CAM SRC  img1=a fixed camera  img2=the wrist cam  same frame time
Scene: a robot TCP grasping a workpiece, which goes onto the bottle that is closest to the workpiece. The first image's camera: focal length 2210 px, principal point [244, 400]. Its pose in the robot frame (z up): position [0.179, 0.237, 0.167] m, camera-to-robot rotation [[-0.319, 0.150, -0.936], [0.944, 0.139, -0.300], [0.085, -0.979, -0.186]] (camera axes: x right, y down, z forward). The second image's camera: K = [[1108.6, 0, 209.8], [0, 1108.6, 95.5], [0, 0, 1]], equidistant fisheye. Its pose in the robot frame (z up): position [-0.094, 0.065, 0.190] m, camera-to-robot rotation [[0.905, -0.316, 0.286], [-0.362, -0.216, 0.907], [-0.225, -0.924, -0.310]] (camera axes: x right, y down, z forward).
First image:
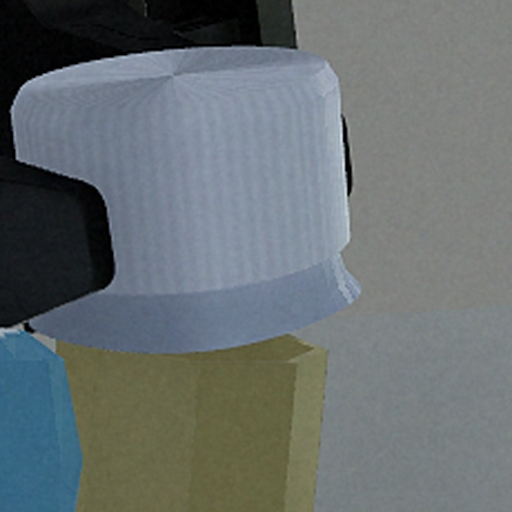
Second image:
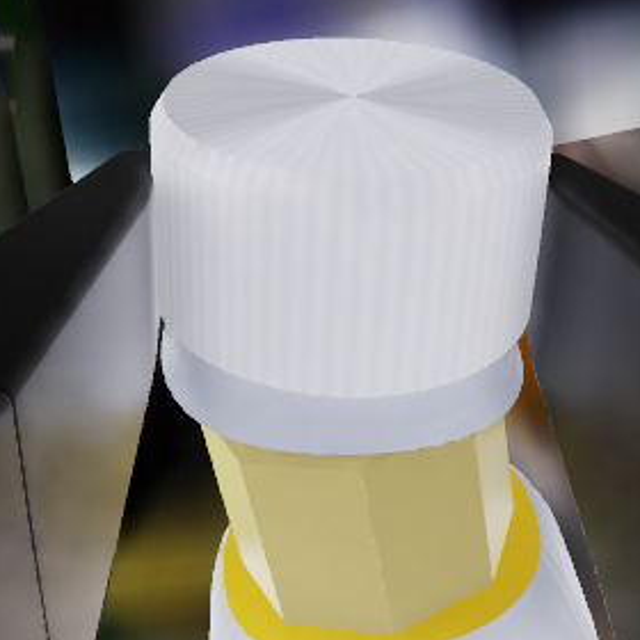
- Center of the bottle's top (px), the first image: [193, 339]
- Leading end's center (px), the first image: [195, 302]
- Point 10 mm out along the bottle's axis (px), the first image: [200, 253]
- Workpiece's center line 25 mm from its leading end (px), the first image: [173, 87]
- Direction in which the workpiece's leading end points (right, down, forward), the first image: [0.09, 0.94, 0.32]
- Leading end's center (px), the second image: [340, 341]
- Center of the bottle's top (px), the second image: [345, 377]
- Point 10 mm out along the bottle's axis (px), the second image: [327, 295]
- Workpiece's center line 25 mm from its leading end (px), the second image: [352, 110]
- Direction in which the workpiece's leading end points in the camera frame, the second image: [0.01, 0.93, 0.36]
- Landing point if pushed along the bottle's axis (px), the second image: [348, 376]
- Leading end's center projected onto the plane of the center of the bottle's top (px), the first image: [192, 339]
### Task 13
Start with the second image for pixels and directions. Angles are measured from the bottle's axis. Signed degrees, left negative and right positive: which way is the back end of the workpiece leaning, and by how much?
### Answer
+12°
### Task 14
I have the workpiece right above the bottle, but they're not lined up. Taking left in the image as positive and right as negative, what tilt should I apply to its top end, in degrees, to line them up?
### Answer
12°
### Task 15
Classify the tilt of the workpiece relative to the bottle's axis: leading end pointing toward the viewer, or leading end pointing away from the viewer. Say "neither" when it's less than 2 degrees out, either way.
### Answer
Away
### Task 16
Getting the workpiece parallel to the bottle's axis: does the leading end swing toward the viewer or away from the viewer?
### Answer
Toward
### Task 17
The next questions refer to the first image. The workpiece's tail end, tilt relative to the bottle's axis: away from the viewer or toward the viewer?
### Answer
Toward
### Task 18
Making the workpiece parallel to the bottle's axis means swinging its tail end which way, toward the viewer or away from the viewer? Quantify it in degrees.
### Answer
Away, 8 degrees
